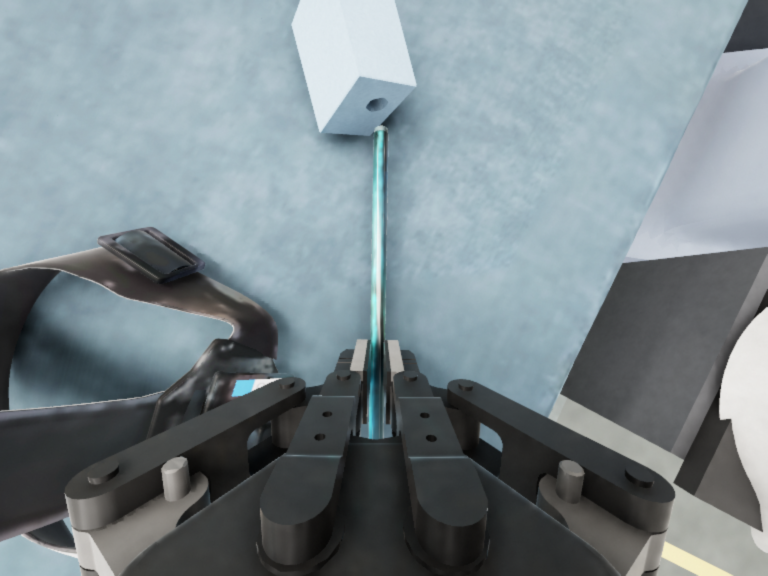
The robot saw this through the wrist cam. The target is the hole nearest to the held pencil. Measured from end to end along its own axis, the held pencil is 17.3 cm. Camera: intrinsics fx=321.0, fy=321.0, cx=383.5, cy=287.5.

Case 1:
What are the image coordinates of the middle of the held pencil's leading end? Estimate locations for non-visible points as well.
(381, 128)
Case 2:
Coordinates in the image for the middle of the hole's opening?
(377, 104)
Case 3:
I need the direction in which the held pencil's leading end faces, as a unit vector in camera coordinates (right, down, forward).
[0.02, -1.00, 0.01]
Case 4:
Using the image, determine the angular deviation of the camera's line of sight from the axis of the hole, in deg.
61.1°
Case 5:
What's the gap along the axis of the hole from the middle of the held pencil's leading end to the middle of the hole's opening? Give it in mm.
8 mm
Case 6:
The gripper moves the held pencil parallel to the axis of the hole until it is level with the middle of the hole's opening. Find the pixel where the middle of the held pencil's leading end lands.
(376, 111)
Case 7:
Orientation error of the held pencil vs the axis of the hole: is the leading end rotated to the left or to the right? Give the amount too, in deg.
right, 15.3°
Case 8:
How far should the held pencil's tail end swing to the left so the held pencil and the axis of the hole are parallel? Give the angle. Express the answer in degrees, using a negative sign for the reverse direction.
-15.3
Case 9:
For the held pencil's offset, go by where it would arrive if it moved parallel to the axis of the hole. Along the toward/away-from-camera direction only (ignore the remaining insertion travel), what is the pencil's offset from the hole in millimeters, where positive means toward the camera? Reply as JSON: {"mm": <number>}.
{"mm": -6}
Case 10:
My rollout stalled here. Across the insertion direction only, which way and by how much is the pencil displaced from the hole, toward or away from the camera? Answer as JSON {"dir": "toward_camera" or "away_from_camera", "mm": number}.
{"dir": "away_from_camera", "mm": 6}
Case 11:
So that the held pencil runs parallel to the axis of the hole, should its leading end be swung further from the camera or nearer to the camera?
nearer
